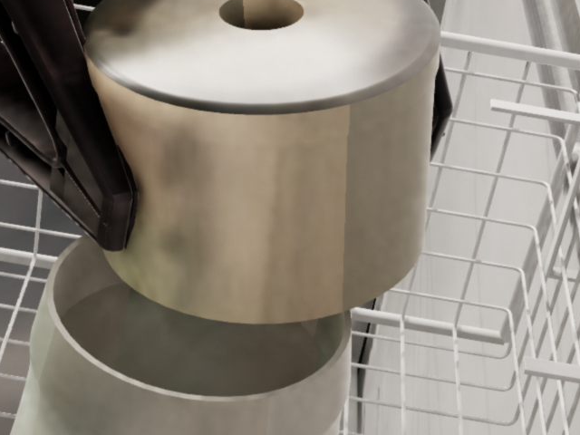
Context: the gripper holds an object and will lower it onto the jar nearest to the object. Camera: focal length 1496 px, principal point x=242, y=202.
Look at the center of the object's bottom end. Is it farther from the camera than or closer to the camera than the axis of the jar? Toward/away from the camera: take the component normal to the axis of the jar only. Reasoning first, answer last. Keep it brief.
Bottom at x=262, y=225, jar at x=201, y=298
Gap along the axis ≈ 6.5 mm
Pushed straight on, it lands at x=255, y=260
Its miss has a component of 48.0 px farther from the camera
Scale that way ≈ 3.78 px/mm
Offset = 48.0 / 3.78 = 12.7 mm
=> farther
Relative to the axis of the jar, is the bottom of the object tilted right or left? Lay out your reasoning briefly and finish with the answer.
Bottom at x=262, y=225
30 mm back along its center line: x=261, y=51
If it were straight, that would be at x=297, y=53
The difference has a component of 35.7 px left
At about 6.98 px/mm, that's 35.7 / 6.98 = 5.1 mm
Its tail end leans asin(5.1 / 30) = 10° that way, so its bottom points right
=> right
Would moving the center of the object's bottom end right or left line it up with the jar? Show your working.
Bottom at x=262, y=225, jar at x=201, y=298
Gap along the axis ≈ 6.5 mm
Pushed straight on, it lands at x=255, y=260
Its miss has a component of 46.0 px right
Scale that way ≈ 6.54 px/mm
Offset = 46.0 / 6.54 = 7.0 mm
=> left
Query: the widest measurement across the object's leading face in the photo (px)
324
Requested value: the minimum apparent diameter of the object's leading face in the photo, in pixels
179
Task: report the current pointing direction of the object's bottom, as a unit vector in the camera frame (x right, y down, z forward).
[0.01, 0.84, 0.54]
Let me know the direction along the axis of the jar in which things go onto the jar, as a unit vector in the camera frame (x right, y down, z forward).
[-0.16, 0.83, 0.53]
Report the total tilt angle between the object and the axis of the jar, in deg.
10
